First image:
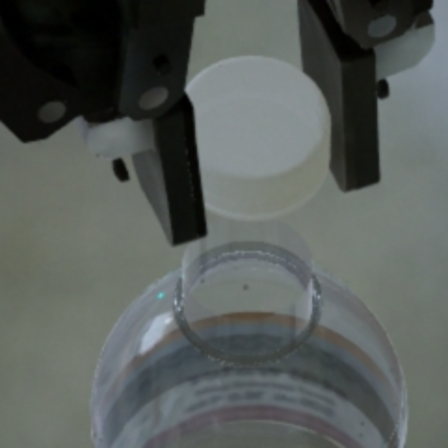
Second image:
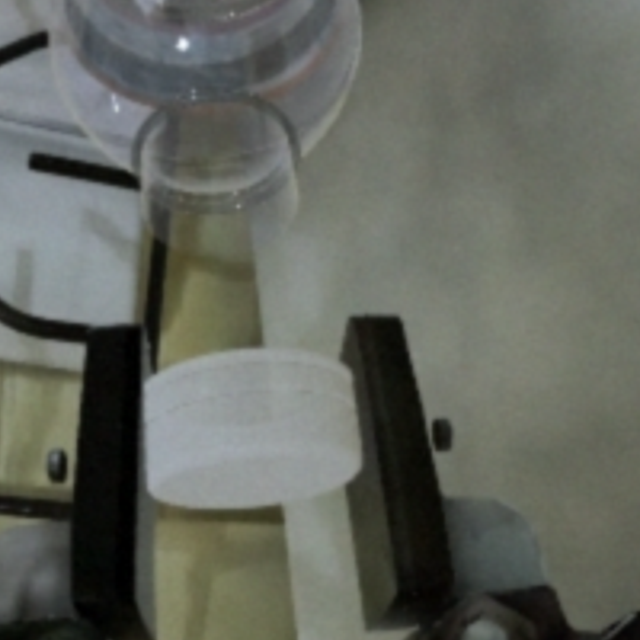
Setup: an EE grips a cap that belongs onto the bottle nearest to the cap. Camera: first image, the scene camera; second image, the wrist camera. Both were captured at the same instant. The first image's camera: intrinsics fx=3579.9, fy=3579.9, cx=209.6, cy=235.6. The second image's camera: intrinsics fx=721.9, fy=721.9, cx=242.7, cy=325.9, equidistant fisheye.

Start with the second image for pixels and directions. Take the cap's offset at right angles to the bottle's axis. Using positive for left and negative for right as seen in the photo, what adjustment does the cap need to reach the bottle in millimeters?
+0.8 mm
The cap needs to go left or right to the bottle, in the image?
Left
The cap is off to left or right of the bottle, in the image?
Right
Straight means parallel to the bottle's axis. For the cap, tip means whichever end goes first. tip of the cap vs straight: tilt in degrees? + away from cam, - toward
-5°
